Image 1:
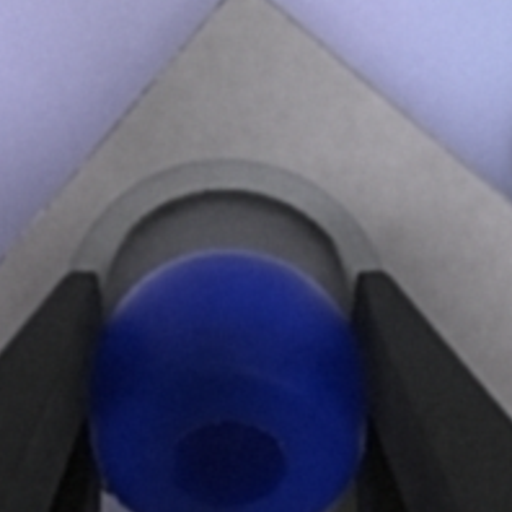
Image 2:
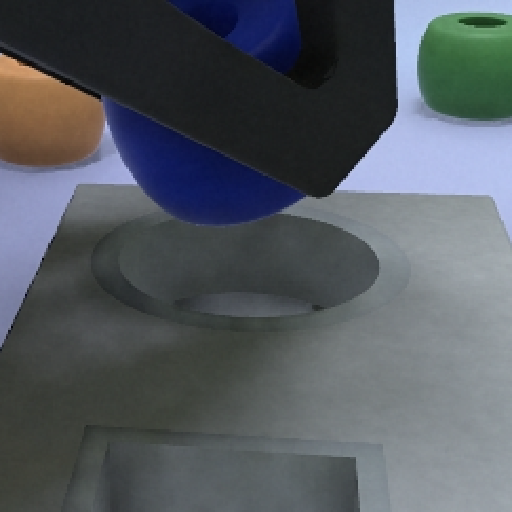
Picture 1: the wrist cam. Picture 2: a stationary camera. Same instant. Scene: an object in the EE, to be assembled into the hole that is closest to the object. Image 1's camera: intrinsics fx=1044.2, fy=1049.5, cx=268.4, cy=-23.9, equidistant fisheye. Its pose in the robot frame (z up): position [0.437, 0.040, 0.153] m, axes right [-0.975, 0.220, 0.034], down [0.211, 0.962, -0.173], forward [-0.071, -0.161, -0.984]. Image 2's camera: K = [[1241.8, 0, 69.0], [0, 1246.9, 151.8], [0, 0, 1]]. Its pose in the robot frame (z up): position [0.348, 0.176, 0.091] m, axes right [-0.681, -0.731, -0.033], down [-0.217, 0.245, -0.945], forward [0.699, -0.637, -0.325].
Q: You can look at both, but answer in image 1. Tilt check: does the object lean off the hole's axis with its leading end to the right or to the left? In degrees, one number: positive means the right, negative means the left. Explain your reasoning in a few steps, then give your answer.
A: Leading end at (227, 339)
20 mm back along its center line: (228, 458)
If it were straight, that would be at (226, 376)
The difference has a component of 0.8 px to the right
At about 10.82 px/mm, that's 0.8 / 10.82 = 0.1 mm
Its back end leans asin(0.1 / 20) = 0° that way
Answer: 0
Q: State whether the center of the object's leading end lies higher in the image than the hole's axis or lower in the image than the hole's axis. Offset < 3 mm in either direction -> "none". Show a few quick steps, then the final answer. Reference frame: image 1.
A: Leading end at (227, 339), hole at (226, 324)
Gap along the axis ≈ 12.4 mm
Pushed straight in, it lands at (228, 322)
Its miss has a component of 1.7 px toward the top of the picture
Scale that way ≈ 8.01 px/mm
Offset = 1.7 / 8.01 = 0.2 mm
Answer: none
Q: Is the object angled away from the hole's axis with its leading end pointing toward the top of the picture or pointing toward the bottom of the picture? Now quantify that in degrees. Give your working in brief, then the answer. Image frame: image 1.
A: Leading end at (227, 339)
20 mm back along its center line: (228, 458)
If it were straight, that would be at (226, 376)
The difference has a component of 86.4 px toward the bottom of the picture
At about 10.24 px/mm, that's 86.4 / 10.24 = 8.4 mm
Its back end leans asin(8.4 / 20) = 25° that way, so its leading end points toward the top of the picture
Answer: 25° up
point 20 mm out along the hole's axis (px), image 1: (224, 354)
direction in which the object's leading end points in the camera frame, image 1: [-0.04, -0.26, 0.97]
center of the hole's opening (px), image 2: (247, 258)
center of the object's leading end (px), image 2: (251, 168)
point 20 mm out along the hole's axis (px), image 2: (249, 110)
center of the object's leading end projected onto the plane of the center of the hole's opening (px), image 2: (250, 259)
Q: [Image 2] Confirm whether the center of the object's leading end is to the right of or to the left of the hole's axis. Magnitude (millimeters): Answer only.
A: 0.3 mm right
